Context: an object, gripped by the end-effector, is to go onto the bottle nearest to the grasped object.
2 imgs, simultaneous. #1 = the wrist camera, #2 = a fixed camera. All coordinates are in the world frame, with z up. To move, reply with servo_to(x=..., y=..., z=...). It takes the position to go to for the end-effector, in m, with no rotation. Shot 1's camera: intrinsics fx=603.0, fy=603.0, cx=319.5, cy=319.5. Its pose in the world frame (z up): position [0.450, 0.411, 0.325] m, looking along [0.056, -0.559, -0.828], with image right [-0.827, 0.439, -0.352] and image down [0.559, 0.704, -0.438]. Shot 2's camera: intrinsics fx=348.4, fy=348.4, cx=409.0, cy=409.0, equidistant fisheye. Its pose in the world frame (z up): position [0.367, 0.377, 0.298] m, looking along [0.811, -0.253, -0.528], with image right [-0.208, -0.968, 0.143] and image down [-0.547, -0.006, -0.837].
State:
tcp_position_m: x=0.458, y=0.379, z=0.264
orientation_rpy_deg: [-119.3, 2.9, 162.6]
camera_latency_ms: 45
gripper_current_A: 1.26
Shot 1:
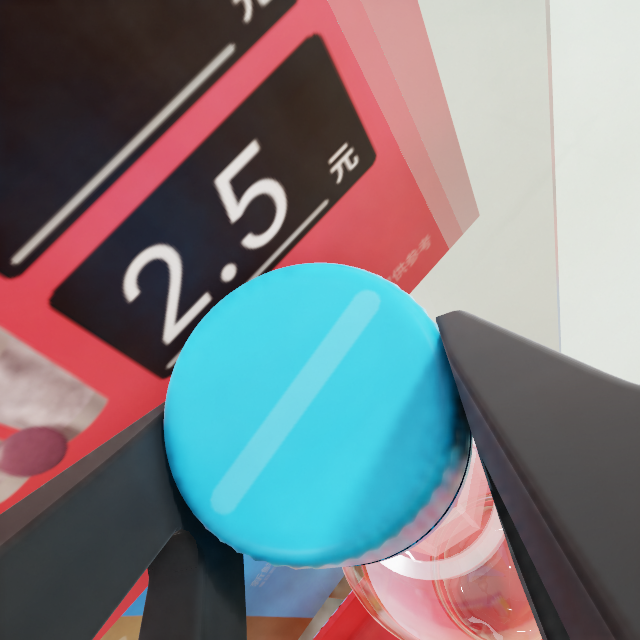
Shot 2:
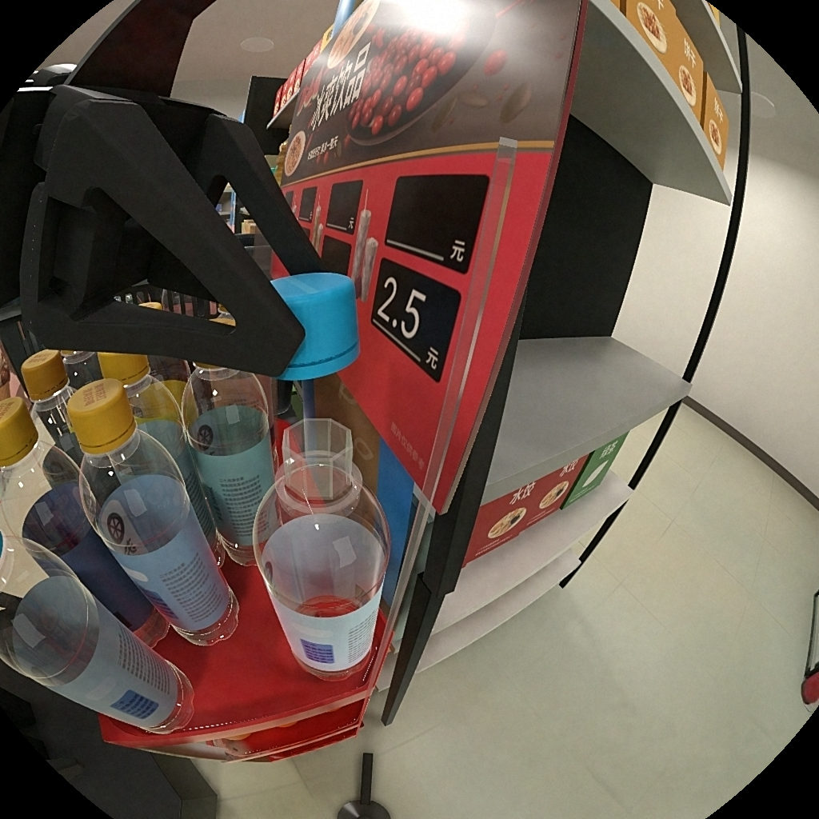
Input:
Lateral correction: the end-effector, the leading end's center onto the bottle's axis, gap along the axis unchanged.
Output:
servo_to(x=0.457, y=0.376, z=0.264)

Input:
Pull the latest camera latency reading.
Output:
45 ms
